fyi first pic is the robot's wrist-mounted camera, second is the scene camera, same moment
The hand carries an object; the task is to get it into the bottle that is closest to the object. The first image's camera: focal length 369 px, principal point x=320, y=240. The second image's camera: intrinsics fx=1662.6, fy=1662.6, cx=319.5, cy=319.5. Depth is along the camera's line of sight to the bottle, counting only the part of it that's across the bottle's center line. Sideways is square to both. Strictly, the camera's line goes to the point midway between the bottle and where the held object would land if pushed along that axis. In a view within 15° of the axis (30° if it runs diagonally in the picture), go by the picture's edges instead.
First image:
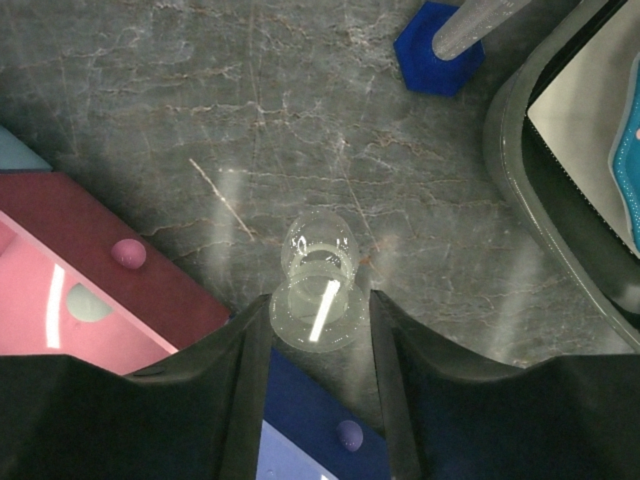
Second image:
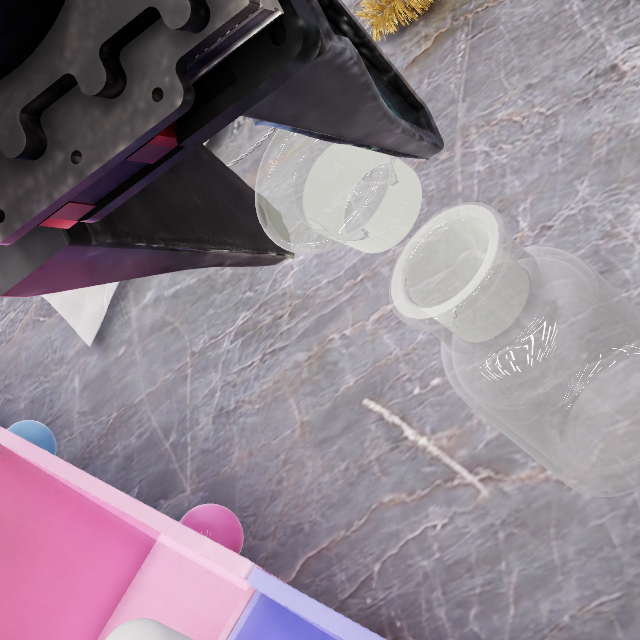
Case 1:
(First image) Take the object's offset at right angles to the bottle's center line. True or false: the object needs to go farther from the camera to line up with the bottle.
True

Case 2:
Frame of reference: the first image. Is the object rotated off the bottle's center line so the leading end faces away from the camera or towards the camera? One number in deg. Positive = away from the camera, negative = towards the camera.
-15

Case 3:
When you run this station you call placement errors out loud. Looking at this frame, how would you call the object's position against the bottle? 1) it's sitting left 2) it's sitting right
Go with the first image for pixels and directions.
1
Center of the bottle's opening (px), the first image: x=321, y=274
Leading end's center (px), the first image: x=318, y=282
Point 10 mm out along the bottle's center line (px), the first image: x=321, y=280
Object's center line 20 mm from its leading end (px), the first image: x=318, y=310
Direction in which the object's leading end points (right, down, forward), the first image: [-0.01, -0.45, 0.89]
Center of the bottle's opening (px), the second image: x=444, y=260
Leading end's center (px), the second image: x=382, y=207
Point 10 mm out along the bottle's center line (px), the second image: x=418, y=237
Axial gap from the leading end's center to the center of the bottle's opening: 20.8 mm
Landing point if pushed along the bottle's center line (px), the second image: x=437, y=255
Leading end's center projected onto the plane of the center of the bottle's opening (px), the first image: x=317, y=268

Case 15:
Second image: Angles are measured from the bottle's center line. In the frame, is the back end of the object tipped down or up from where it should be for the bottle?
down

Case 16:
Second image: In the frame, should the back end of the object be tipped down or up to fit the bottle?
up
